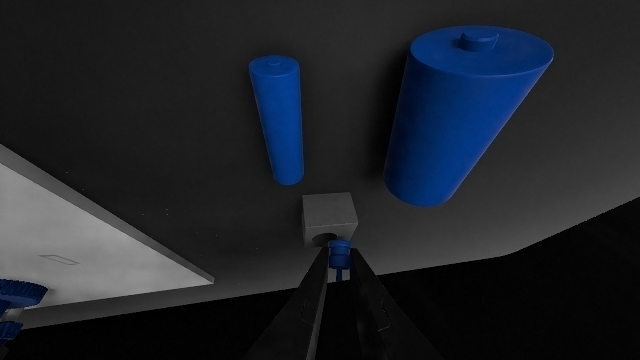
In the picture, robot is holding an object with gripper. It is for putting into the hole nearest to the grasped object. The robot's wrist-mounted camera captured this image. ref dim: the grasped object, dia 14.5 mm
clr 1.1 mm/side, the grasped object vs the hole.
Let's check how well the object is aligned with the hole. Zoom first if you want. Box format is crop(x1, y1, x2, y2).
crop(300, 200, 400, 300)
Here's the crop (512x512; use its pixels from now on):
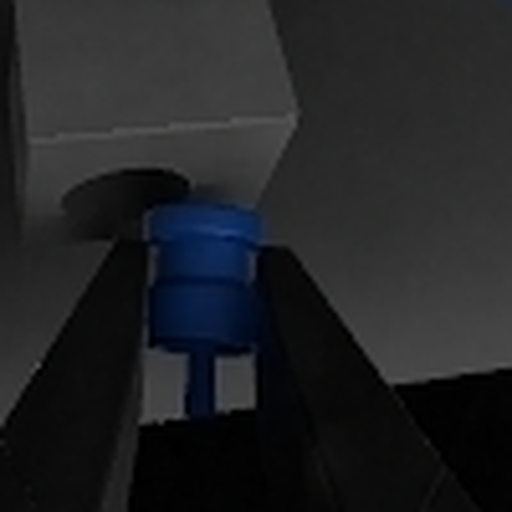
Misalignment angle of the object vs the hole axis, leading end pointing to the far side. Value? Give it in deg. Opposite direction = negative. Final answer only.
-7
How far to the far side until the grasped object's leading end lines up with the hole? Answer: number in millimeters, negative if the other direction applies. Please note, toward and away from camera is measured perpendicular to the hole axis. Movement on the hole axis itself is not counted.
+0.1
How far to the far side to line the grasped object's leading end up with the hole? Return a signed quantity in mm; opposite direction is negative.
+0.1
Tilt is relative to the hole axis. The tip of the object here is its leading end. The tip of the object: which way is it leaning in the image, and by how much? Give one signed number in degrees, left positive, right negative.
-12°
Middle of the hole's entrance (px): [126, 196]
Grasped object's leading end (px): [203, 216]
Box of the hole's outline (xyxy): [60, 168, 191, 222]
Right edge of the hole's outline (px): [191, 185]
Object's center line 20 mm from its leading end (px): [200, 396]
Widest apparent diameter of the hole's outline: 132 px
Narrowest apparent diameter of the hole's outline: 51 px
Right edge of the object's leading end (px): [262, 219]
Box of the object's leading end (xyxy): [144, 201, 262, 230]
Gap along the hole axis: 4.3 mm
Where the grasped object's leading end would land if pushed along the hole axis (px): [196, 184]
